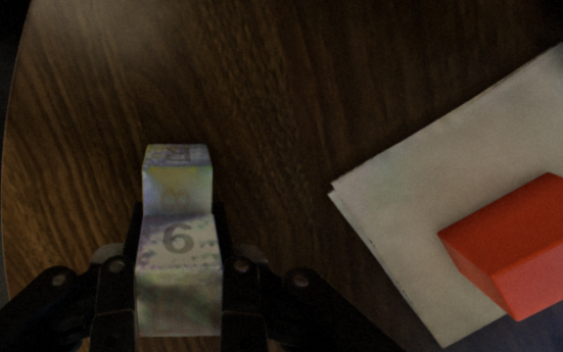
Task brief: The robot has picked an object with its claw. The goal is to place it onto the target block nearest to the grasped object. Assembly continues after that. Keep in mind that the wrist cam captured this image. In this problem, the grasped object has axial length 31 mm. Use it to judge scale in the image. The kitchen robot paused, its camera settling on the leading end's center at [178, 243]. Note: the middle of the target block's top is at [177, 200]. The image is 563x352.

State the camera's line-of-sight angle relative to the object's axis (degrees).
39°
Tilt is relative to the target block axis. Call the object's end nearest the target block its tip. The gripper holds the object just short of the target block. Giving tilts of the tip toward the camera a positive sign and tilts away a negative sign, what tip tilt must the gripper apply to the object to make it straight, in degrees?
-4°
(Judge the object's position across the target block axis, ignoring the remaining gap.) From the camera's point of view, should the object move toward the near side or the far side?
Toward the near side.
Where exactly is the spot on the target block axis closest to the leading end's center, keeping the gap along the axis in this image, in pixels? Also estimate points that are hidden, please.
[177, 202]
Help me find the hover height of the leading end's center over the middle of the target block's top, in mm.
1.5 mm
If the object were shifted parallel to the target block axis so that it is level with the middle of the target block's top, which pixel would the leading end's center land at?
[178, 240]
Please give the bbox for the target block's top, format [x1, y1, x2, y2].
[141, 167, 213, 231]
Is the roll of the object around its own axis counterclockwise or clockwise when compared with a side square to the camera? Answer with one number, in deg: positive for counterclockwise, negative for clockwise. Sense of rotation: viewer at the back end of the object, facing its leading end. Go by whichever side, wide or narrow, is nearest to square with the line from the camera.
1
